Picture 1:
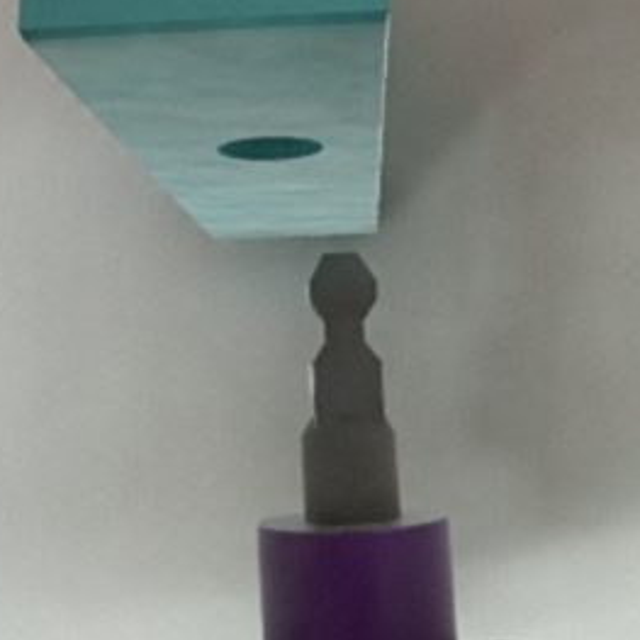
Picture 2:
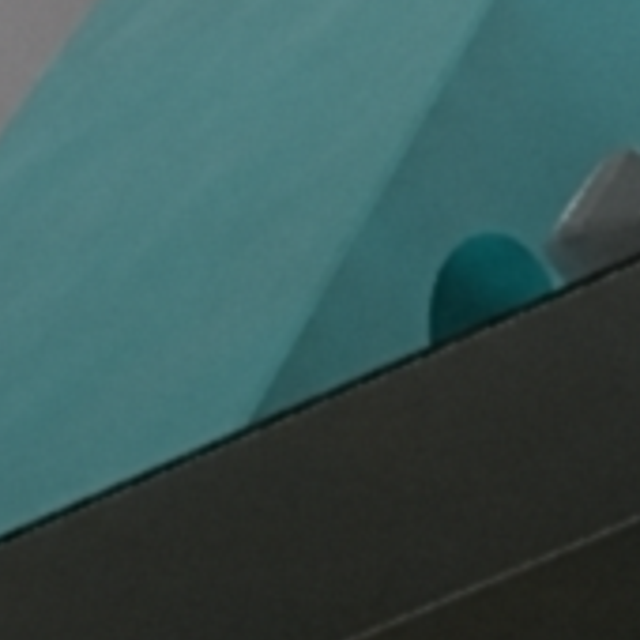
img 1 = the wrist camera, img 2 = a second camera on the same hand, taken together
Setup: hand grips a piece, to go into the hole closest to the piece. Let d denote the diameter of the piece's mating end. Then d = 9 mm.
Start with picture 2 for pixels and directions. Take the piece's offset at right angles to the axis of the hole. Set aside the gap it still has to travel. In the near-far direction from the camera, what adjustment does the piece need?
Move it farther from the camera.
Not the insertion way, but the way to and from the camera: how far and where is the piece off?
7 mm too close to the camera
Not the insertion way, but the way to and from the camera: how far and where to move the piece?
7 mm farther from the camera
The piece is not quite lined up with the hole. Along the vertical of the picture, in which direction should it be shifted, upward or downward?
Downward
